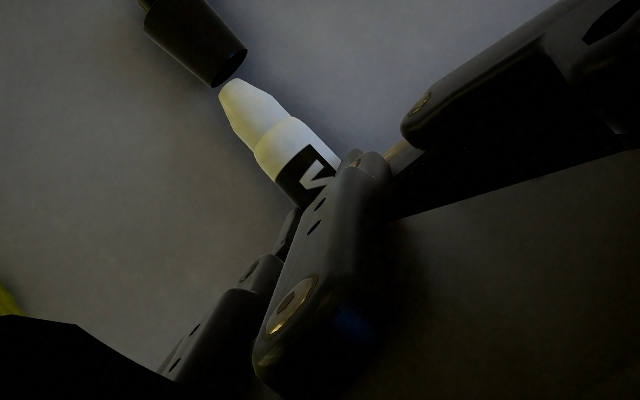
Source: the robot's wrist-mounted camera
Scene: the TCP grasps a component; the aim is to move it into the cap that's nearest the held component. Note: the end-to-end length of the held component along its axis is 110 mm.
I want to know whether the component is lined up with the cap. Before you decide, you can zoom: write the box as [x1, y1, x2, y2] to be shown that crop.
[130, 0, 370, 240]
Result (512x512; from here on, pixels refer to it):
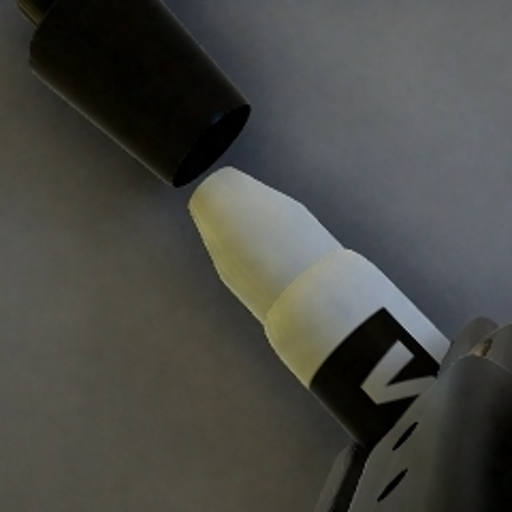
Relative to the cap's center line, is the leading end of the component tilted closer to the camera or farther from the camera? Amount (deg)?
9.8° farther
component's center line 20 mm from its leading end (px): (314,298)
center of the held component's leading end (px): (212,189)
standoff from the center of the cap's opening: 5 mm
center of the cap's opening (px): (210,144)
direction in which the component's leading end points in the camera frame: [-0.68, -0.73, 0.12]
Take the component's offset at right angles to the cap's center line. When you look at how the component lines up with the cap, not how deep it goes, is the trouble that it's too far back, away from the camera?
No
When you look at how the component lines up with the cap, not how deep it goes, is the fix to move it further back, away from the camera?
Yes
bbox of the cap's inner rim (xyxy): [170, 102, 248, 185]
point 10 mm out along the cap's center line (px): (264,198)
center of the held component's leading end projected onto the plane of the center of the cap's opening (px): (186,164)
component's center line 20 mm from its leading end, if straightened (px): (321,296)
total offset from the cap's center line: 4 mm
